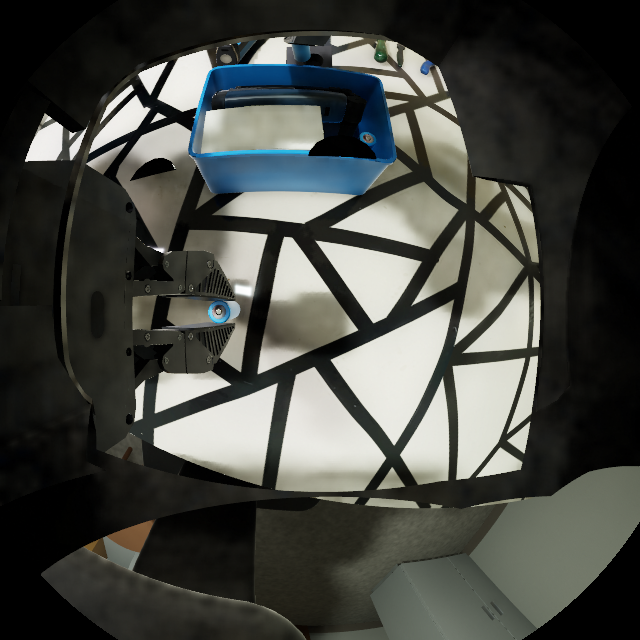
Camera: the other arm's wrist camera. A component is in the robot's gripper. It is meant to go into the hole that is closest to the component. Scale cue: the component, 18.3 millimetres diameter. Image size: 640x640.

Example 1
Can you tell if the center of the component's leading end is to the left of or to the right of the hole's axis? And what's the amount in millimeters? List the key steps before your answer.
Leading end at (302, 56), hole at (313, 60)
Gap along the axis ≈ 13.2 mm
Pushed straight in, it lands at (303, 61)
Its miss has a component of 10.3 px to the left
Scale that way ≈ 0.86 px/mm
Offset = 10.3 / 0.86 = 12.0 mm
Answer: 12.0 mm left
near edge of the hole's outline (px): (313, 68)
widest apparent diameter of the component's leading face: 16 px
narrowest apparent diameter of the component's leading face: 12 px
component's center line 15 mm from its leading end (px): (301, 50)
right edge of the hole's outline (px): (323, 60)
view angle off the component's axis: 28 degrees
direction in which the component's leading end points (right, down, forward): [0.01, -0.50, 0.86]
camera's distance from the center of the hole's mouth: 36.1 cm
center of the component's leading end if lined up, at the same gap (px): (313, 55)
